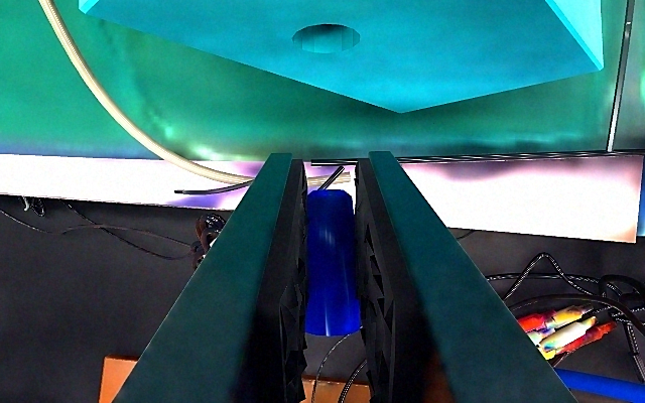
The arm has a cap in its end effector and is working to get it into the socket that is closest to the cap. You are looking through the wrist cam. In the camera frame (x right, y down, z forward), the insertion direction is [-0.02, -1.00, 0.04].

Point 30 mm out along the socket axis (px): (329, 209)
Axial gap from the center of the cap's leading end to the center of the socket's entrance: 26 mm
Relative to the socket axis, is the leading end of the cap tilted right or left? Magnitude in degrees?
0°
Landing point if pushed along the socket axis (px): (325, 55)
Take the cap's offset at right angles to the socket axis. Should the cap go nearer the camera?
Yes
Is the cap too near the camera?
No
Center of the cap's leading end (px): (328, 190)
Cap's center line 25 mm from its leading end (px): (331, 321)
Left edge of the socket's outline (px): (291, 40)
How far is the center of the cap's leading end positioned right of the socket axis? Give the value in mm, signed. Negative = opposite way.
0
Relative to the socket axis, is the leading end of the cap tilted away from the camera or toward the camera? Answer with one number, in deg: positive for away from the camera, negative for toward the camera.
-1
